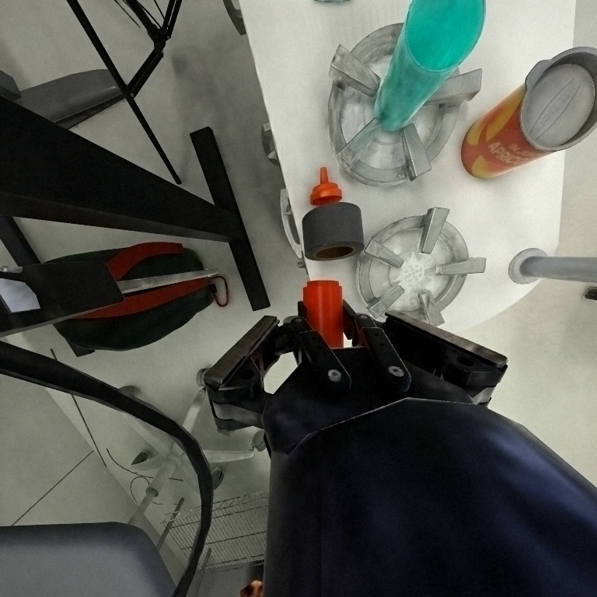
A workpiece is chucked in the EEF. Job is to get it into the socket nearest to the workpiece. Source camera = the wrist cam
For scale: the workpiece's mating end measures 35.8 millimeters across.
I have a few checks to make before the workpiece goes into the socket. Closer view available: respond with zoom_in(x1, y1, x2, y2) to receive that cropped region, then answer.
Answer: zoom_in(230, 180, 400, 350)
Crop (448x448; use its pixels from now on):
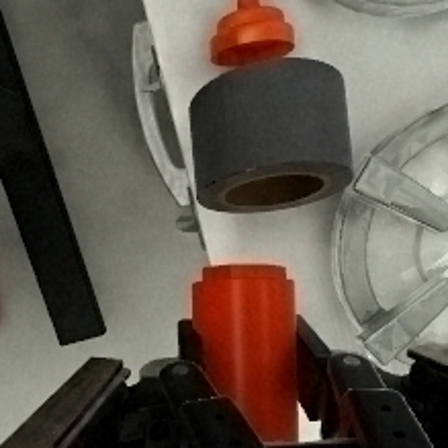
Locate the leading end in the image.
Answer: (242, 268)
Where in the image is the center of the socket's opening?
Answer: (273, 192)
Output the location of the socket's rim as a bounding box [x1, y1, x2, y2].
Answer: [223, 174, 324, 206]
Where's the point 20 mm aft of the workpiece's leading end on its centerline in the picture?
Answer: (242, 326)
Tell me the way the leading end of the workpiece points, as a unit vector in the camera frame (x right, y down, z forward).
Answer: [0.00, -1.00, 0.02]
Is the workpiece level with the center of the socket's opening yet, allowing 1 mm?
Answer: no
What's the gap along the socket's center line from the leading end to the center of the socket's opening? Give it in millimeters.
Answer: 29.5 mm
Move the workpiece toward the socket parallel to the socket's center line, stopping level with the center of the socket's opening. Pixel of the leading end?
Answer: (234, 185)
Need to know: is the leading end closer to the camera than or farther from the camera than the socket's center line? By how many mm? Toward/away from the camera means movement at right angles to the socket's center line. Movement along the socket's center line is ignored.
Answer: Hard to tell from this view: somewhere between 24.0 mm closer and 12.0 mm closer. A closer look or another angle would help.
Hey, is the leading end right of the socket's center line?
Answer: no
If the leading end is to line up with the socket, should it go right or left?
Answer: right
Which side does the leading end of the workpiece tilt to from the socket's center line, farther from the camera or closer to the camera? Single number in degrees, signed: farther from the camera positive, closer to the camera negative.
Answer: -1
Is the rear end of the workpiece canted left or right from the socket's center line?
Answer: left
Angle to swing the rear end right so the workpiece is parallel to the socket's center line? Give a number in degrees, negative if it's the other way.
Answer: 5
